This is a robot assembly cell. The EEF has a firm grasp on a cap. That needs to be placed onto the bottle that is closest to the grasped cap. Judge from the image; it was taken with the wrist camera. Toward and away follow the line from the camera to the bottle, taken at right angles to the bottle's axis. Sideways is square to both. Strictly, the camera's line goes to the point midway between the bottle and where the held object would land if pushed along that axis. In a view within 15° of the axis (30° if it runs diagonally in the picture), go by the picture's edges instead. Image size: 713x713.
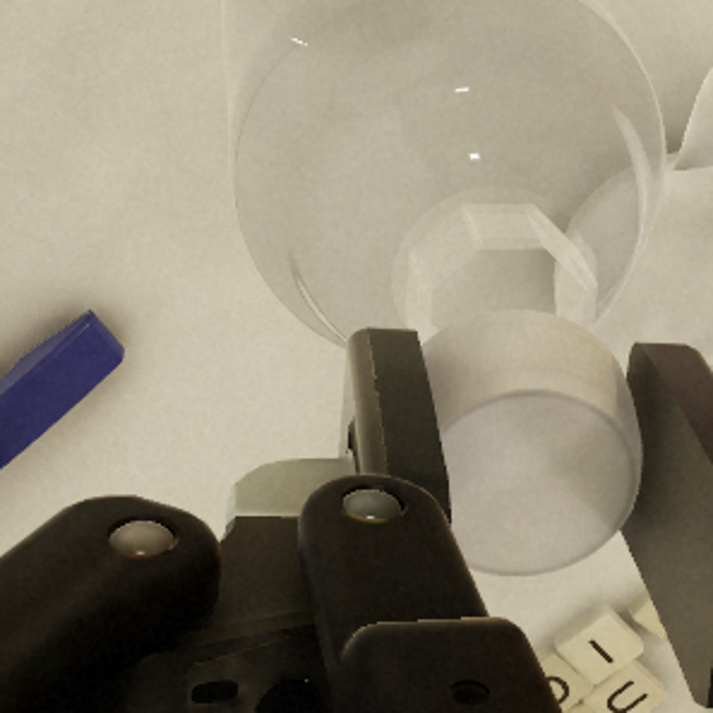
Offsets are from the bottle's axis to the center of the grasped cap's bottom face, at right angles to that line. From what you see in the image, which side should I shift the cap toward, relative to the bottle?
The right
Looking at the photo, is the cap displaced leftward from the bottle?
Yes
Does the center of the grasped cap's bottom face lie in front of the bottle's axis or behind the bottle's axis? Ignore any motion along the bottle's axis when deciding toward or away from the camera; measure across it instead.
Behind
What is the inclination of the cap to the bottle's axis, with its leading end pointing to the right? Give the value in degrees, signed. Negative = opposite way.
3.6
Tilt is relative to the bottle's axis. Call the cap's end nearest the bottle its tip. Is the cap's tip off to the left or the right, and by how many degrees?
The right, 3.6°
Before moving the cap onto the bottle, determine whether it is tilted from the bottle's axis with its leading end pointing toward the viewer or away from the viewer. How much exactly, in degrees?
0.8 degrees toward
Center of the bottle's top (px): [507, 318]
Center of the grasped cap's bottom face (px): [507, 415]
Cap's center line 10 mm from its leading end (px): [520, 468]
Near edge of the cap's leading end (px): [469, 316]
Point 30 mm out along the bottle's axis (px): [566, 463]
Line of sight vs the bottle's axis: 31.0 degrees
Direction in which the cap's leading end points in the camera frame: [-0.04, -0.39, 0.92]
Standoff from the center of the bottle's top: 9 mm
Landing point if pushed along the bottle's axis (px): [492, 373]
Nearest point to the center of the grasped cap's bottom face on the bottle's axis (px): [523, 358]
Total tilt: 3.7 degrees
